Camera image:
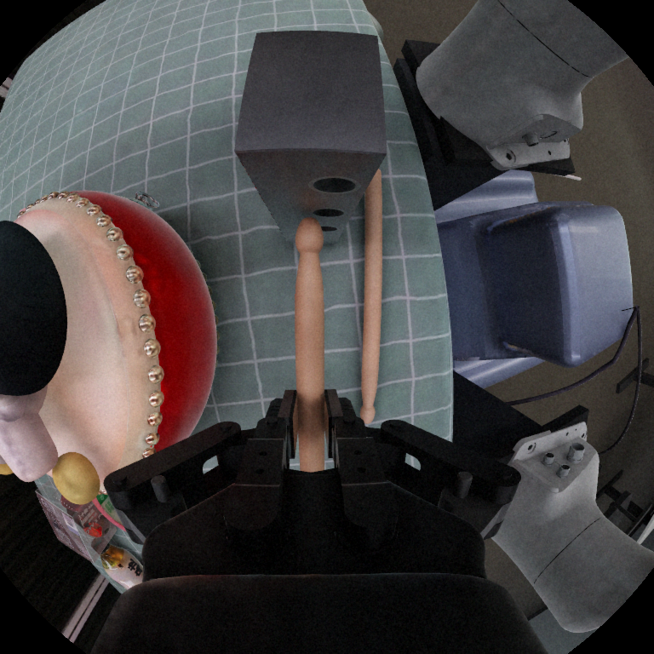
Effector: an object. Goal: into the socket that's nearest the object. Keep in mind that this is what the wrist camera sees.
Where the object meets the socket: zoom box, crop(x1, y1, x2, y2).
crop(250, 200, 370, 320)
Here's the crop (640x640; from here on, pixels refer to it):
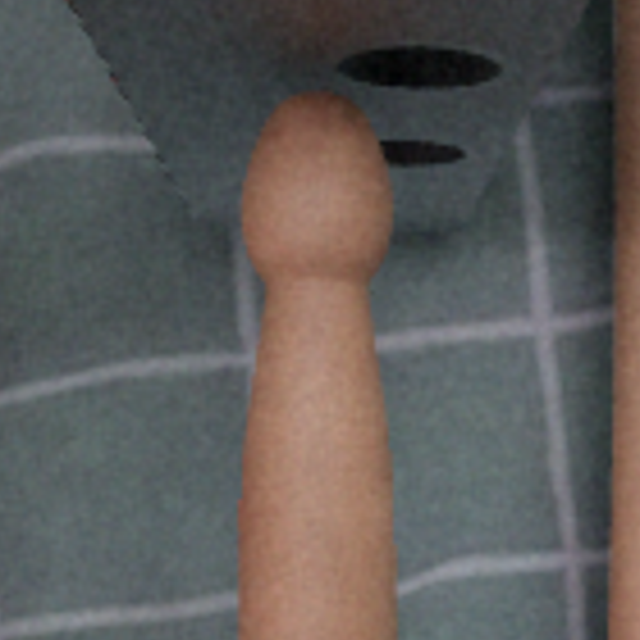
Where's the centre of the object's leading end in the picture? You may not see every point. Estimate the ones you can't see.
(318, 94)
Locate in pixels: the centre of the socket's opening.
(418, 69)
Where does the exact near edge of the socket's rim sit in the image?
(422, 46)
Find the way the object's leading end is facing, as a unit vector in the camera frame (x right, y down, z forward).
[0.00, -0.99, -0.15]
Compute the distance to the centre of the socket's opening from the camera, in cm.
14.7 cm
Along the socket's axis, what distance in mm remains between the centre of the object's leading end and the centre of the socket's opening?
2.9 mm
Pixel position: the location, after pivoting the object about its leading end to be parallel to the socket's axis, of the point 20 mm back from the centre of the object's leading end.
(312, 298)
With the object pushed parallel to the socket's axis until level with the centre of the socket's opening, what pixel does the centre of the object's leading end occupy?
(318, 65)
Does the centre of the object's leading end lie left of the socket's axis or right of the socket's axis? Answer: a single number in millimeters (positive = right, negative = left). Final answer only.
-9.5
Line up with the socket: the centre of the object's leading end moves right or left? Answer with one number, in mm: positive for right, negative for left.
+9.5
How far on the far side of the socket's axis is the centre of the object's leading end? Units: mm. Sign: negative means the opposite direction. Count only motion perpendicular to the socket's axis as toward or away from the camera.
-0.6
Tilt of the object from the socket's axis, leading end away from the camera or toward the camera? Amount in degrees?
Toward, 1°
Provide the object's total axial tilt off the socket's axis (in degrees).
1°
